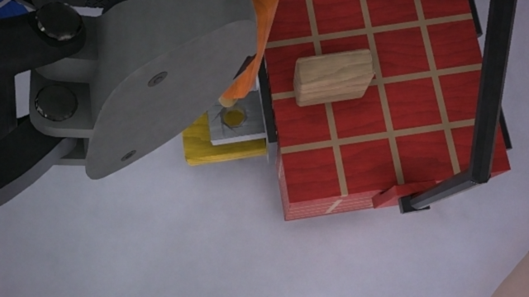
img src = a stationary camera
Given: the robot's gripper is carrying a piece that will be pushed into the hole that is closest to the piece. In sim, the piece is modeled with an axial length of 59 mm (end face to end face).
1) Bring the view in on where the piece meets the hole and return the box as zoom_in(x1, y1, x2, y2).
zoom_in(170, 70, 270, 170)
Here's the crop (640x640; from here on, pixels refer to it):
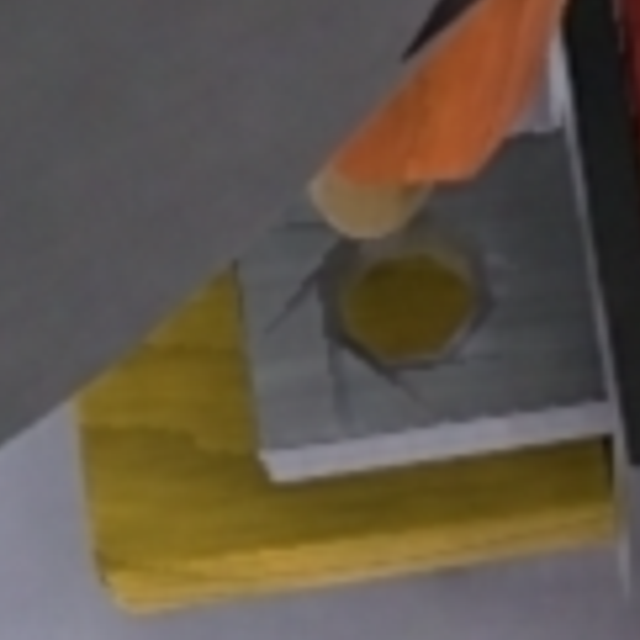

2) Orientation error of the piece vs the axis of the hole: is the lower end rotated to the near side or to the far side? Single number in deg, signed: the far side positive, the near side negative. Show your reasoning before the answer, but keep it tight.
Lower end at (360, 212)
10 mm back along its center line: (379, 119)
If it were straight, that would be at (345, 150)
The difference has a component of 24.2 px to the far side
At about 19.57 px/mm, that's 24.2 / 19.57 = 1.2 mm
Its upper end leans asin(1.2 / 10) = 7° that way, so its lower end points to the near side
Answer: -7

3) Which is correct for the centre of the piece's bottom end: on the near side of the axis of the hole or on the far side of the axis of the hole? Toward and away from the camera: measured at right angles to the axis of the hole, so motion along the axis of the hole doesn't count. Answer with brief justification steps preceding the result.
Lower end at (360, 212), hole at (403, 289)
Gap along the axis ≈ 11.2 mm
Pushed straight in, it lands at (375, 273)
Its miss has a component of 21.8 px to the far side
Scale that way ≈ 17.67 px/mm
Offset = 21.8 / 17.67 = 1.2 mm
Answer: far side

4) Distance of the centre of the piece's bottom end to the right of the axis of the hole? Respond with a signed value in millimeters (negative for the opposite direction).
-1.3

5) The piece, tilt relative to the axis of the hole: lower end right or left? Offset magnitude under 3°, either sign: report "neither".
left
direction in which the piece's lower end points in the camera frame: [-0.16, 0.37, 0.91]
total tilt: 13°
